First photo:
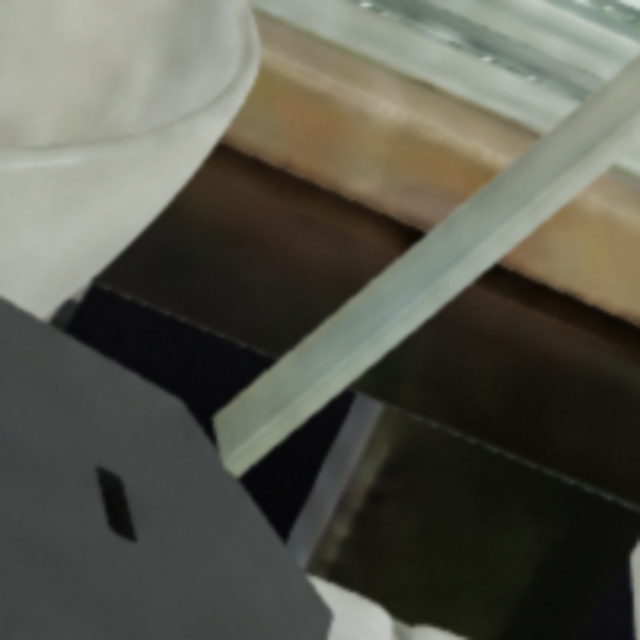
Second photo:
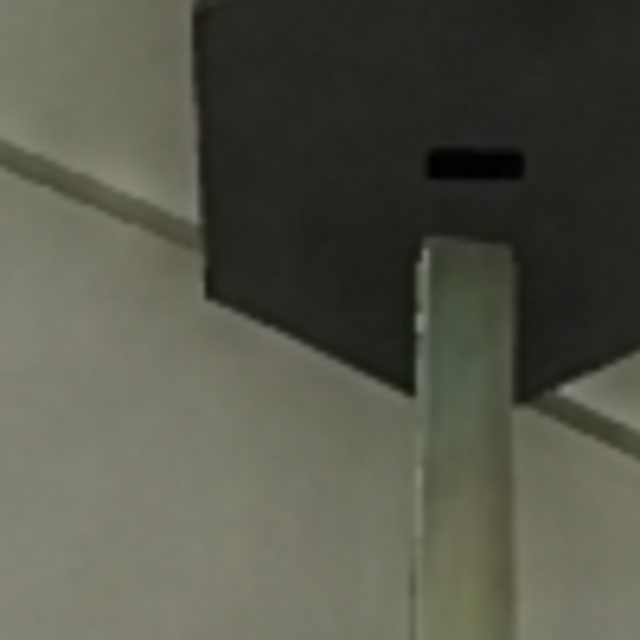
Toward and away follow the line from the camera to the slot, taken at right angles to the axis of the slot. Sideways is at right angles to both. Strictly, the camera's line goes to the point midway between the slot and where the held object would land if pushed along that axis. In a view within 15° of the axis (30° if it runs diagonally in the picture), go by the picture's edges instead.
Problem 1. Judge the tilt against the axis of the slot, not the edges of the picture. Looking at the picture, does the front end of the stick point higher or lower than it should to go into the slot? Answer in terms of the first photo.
higher
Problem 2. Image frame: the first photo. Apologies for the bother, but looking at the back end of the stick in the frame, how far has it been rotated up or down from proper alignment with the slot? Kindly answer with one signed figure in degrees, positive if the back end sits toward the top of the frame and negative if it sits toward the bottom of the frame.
-4°
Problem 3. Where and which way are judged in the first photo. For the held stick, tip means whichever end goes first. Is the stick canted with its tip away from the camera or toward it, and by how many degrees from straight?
Tip toward the camera, 4°
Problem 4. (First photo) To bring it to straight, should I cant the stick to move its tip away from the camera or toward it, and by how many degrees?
Tip away from the camera, 4°
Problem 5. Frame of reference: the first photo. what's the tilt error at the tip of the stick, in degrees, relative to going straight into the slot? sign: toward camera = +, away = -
+4°
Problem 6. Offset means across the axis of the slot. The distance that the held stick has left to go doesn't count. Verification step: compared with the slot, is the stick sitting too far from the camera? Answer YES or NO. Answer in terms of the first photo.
YES
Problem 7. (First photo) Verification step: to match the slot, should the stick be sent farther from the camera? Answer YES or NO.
NO
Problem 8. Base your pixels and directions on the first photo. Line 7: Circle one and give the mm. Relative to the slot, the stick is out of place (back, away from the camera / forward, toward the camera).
Back, away from the camera, 1.1 mm
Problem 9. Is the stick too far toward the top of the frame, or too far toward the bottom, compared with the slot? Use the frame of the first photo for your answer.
Too far toward the bottom
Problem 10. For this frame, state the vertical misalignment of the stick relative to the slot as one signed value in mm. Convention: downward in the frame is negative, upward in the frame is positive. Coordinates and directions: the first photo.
-2.0 mm
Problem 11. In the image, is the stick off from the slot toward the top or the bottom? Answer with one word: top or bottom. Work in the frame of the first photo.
bottom
